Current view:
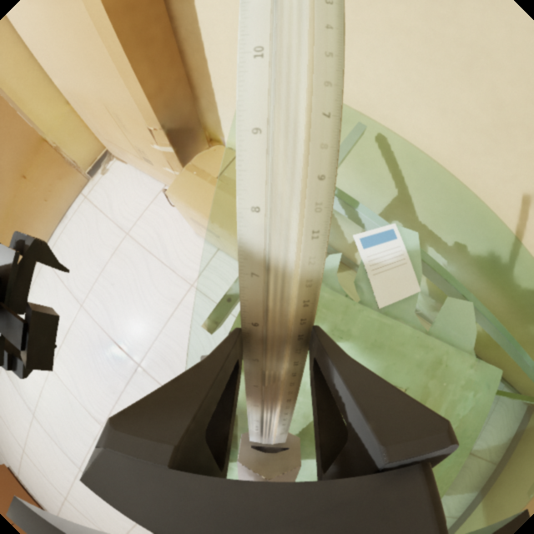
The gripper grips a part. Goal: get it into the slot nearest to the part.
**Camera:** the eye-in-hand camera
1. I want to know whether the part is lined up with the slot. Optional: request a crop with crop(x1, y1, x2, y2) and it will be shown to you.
crop(230, 340, 370, 480)
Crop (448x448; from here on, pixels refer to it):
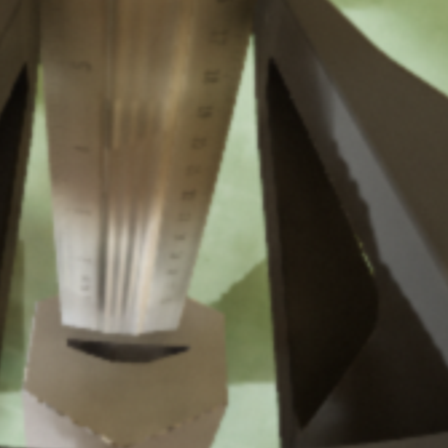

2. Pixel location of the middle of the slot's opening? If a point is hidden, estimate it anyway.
(128, 353)

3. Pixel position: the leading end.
(119, 329)

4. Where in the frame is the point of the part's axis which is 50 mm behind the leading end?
(126, 262)

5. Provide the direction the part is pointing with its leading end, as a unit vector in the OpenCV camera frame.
[-0.03, 0.86, 0.52]

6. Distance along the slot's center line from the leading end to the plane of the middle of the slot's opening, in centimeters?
1.5 cm

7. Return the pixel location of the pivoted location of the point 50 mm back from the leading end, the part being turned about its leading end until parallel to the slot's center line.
(131, 225)

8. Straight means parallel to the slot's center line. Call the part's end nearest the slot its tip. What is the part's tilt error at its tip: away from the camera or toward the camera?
The tip is off by 12° away from the camera.

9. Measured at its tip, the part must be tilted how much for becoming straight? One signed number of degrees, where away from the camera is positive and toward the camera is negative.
-12°

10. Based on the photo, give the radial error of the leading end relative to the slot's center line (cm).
0.3 cm
